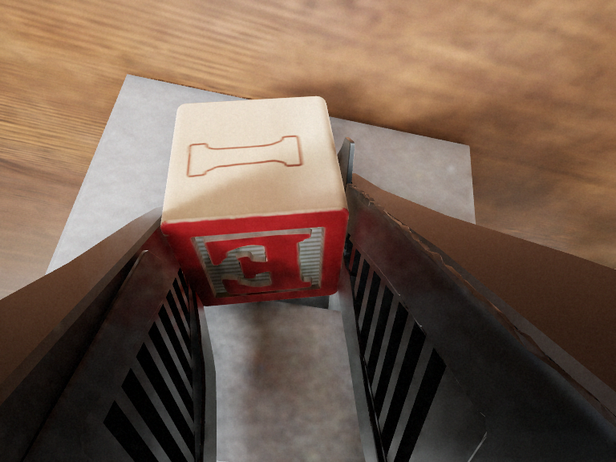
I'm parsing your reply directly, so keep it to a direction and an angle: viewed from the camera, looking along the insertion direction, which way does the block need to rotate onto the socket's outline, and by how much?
clockwise 11°
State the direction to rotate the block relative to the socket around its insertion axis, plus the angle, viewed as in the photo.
clockwise, 11°
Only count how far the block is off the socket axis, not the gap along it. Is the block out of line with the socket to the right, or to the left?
left
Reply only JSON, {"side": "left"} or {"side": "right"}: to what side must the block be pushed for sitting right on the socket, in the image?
{"side": "right"}
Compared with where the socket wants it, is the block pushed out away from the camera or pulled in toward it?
Pulled in
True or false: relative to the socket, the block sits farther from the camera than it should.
False
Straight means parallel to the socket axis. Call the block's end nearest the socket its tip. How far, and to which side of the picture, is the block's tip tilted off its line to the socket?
12° to the right
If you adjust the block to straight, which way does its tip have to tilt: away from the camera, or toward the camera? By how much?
Away from the camera, 10 degrees
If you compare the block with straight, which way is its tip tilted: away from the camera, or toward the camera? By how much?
Toward the camera, 10 degrees
